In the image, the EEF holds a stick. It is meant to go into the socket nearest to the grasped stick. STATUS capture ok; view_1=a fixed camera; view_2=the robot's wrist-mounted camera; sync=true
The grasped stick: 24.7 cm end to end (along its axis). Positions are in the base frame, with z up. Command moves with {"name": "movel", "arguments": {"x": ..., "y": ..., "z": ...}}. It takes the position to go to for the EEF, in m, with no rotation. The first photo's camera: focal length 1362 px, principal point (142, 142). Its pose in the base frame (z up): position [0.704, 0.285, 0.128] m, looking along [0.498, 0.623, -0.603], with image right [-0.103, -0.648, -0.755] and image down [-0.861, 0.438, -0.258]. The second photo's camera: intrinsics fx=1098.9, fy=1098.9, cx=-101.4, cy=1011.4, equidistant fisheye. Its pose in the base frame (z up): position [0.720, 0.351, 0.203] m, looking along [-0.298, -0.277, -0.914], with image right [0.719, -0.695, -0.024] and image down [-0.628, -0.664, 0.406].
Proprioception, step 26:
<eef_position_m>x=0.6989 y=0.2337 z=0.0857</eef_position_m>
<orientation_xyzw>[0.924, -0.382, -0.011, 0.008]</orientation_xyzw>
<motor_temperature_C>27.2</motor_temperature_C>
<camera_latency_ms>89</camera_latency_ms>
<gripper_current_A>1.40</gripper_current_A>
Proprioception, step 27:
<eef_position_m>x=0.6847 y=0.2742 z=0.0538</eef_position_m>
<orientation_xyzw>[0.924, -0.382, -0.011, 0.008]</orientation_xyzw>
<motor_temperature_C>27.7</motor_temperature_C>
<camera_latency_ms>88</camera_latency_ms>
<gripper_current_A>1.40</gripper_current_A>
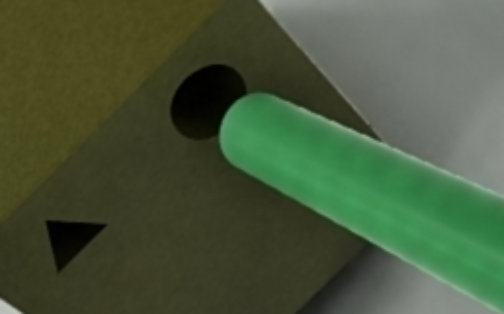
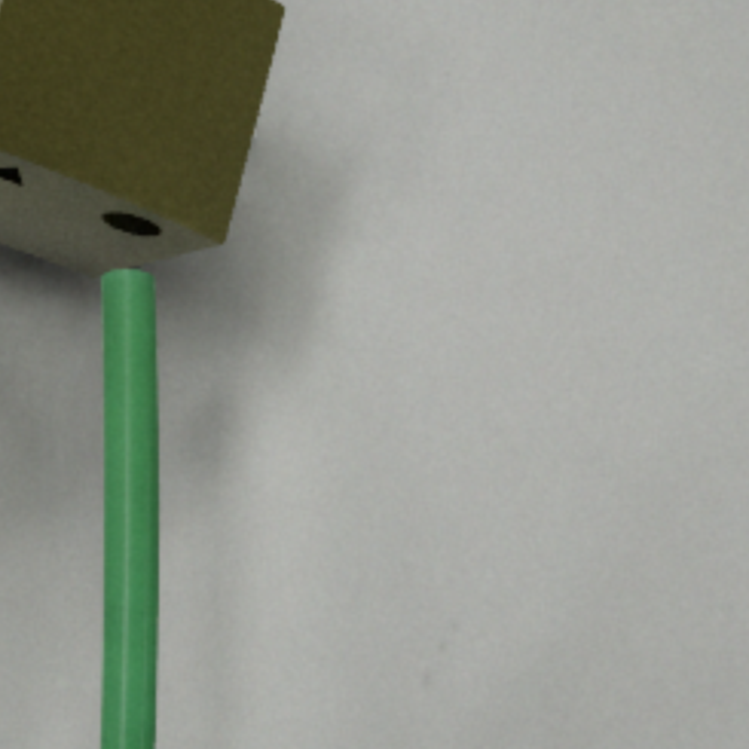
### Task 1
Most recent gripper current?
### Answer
1.40 A

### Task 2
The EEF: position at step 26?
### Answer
x=0.6989 y=0.2337 z=0.0857
